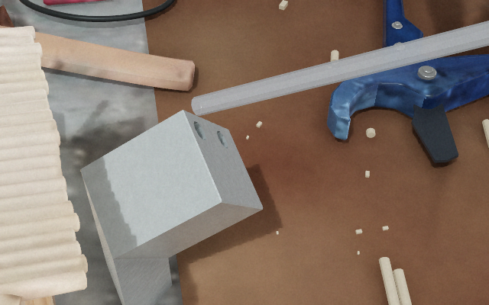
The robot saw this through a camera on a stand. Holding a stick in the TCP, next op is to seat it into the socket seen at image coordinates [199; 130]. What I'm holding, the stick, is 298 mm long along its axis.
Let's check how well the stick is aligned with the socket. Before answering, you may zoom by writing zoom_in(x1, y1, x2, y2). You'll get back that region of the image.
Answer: zoom_in(130, 20, 280, 170)
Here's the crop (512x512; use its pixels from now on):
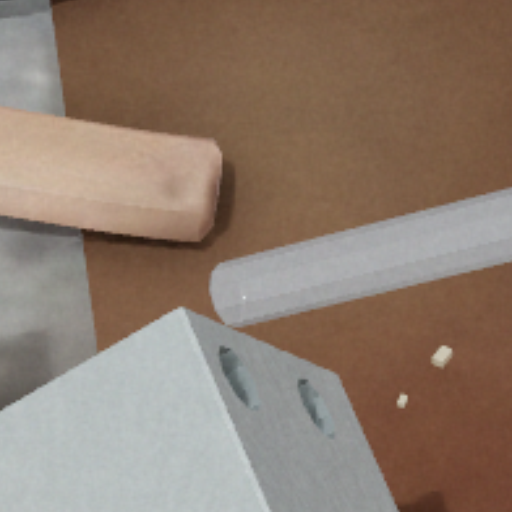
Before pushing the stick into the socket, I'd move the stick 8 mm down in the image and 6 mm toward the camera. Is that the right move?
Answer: Not yet. Swing the stick's back end 14.2 deg up in the image and 12.8 deg away from the camera, pivoting on its leading end. Then make that move, and slide it straight in.
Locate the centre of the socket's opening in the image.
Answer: (239, 378)
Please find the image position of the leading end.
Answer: (225, 296)
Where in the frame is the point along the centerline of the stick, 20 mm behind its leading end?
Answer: (390, 254)
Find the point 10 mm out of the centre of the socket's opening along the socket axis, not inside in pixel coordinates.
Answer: (319, 333)
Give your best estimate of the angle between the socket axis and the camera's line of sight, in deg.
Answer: 72.2 deg
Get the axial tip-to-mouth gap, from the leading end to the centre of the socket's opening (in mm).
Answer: 1 mm
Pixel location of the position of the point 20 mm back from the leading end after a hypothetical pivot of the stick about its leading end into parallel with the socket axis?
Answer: (383, 204)
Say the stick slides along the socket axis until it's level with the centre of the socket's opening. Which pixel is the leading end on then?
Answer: (216, 301)
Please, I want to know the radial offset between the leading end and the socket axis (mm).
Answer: 11 mm
